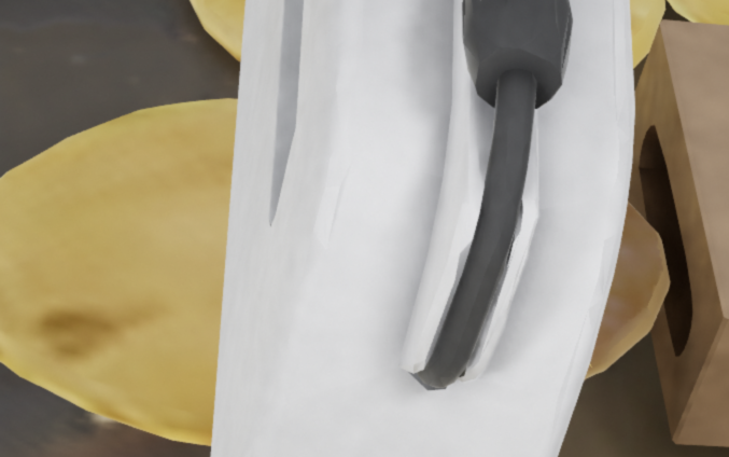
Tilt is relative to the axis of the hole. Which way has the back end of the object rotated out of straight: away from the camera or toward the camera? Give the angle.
Away from the camera, 3.9°

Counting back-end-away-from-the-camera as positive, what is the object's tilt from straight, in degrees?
3.9 degrees

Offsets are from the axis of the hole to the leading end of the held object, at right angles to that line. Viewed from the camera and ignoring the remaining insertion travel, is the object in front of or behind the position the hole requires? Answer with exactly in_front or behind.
in_front

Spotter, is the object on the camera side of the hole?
Yes

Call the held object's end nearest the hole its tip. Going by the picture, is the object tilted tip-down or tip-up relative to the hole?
tip-up

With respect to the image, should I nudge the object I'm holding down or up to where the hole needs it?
up

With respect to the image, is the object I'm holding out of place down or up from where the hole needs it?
down

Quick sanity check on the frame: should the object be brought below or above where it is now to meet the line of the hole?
Above
